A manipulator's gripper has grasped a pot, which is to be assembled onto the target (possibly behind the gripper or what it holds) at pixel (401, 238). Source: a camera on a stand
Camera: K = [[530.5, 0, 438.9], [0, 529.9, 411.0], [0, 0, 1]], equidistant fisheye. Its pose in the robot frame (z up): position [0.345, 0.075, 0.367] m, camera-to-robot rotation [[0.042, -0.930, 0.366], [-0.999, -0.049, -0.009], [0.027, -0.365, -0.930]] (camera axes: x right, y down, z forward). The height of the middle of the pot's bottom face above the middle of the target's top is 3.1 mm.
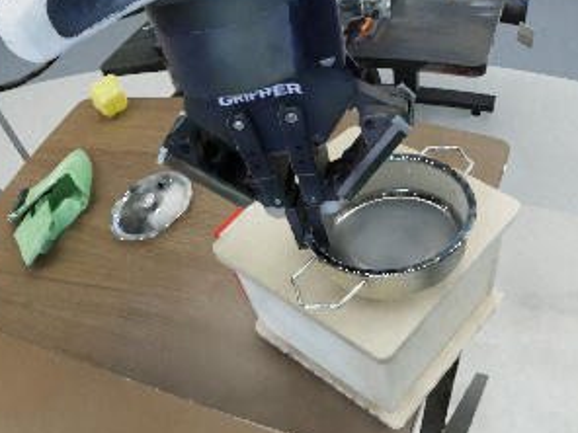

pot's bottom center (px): (393, 242)
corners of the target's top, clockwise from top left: (265, 285), (414, 148), (526, 202), (385, 364)
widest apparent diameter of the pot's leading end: 141 px
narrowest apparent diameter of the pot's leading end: 103 px
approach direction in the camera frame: [-0.03, 0.37, 0.93]
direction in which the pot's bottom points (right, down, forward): [0.03, 0.39, 0.92]
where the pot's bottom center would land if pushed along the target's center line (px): (393, 246)
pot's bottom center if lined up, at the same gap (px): (401, 235)
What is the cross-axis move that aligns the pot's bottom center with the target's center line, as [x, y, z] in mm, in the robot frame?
[6.4, -4.4, 0.0]
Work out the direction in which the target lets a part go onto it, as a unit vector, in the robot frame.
[0.00, 0.00, -1.00]
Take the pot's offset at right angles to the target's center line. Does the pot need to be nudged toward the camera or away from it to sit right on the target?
Away from it
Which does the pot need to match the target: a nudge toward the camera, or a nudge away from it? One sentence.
It needs a nudge away from the camera.
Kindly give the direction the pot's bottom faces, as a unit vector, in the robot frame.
[-0.03, -0.06, -1.00]
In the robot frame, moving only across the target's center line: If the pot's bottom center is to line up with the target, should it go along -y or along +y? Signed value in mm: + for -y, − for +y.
4
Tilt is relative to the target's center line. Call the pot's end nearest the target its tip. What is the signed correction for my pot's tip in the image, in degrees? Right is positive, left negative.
-3°
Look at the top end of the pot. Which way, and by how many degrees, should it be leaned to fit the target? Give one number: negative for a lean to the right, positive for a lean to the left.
-3°
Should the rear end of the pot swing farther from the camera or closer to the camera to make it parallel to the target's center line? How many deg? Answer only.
closer, 2°
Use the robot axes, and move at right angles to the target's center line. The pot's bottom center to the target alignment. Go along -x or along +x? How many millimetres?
+x, 6 mm
